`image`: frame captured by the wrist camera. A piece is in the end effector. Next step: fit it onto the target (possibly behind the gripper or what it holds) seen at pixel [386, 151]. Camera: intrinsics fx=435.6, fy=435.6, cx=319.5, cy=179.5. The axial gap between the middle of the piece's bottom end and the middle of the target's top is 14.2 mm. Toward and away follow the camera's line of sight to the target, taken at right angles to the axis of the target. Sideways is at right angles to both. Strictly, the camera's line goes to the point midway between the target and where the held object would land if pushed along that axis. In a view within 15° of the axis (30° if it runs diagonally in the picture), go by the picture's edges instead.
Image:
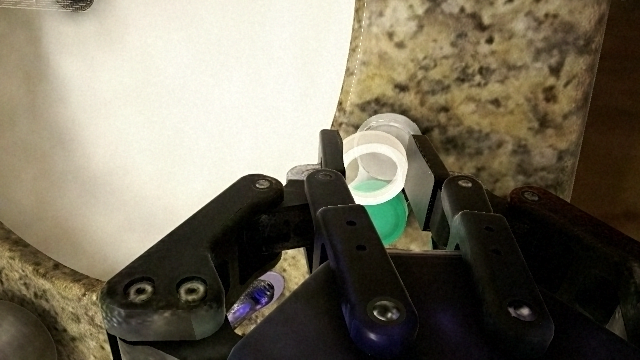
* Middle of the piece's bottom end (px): [368, 164]
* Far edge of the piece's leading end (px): [353, 193]
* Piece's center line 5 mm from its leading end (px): [369, 170]
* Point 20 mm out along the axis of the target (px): [379, 167]
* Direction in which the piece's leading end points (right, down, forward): [-0.03, -0.57, 0.82]
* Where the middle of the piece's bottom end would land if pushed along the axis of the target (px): [374, 153]
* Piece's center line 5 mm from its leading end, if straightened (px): [366, 168]
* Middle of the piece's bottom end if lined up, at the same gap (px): [381, 162]

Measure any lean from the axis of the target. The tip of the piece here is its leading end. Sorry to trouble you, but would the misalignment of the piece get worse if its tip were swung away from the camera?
No

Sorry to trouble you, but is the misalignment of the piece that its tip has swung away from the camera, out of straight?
No

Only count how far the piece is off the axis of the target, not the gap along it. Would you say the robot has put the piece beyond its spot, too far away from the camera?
Yes

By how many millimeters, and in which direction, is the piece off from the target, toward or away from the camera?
3.1 mm away from the camera

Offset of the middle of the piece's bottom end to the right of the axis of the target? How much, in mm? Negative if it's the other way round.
-4.5

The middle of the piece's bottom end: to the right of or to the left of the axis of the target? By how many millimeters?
Left, 4.5 mm

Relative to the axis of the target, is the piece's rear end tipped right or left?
Right

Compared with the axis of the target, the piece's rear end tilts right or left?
Right
